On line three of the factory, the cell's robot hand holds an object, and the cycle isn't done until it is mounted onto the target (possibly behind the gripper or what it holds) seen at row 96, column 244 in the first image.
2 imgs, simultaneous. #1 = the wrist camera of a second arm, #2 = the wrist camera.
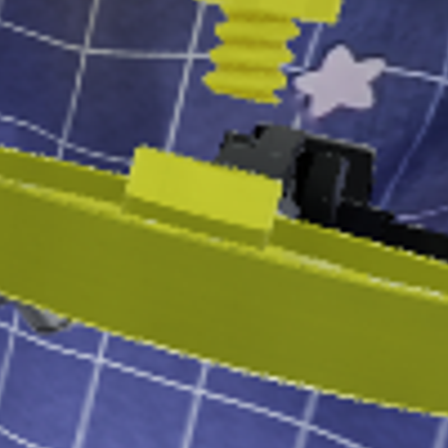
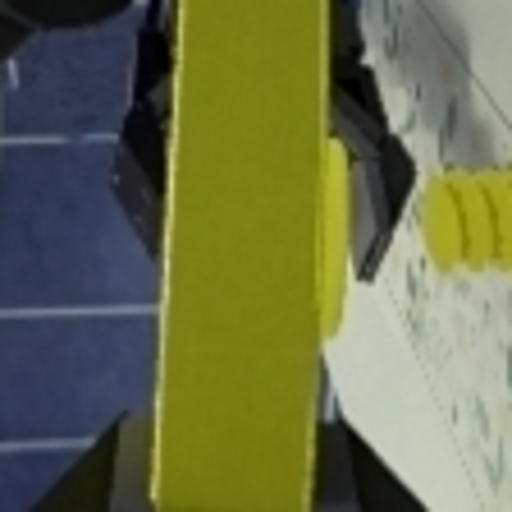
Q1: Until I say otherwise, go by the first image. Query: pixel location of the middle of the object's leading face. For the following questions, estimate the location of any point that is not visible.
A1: (209,163)
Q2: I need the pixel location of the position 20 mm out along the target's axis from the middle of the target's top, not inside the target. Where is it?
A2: (228,165)
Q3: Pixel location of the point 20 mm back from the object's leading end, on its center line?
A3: (191,232)
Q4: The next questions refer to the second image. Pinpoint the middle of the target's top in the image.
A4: (435,223)
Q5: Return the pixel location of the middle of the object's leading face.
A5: (337,238)
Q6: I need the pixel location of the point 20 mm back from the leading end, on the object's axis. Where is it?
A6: (243,234)
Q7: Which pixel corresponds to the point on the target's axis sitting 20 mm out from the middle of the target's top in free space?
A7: (344,225)
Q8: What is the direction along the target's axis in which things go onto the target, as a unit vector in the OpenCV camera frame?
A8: [0.98, 0.01, 0.20]
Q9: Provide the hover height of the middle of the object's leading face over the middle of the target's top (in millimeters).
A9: 20.3
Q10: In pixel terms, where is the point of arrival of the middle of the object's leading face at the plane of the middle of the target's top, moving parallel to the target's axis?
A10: (429,235)
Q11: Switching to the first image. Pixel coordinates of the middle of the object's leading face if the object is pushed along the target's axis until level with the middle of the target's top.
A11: (225,92)
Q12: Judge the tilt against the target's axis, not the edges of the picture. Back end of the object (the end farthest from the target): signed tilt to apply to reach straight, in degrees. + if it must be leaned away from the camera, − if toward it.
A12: 8°
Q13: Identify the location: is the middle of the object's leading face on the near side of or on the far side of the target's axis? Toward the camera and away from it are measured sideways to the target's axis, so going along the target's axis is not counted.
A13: Near side
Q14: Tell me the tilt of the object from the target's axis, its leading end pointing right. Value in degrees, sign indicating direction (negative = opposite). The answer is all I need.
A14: 1
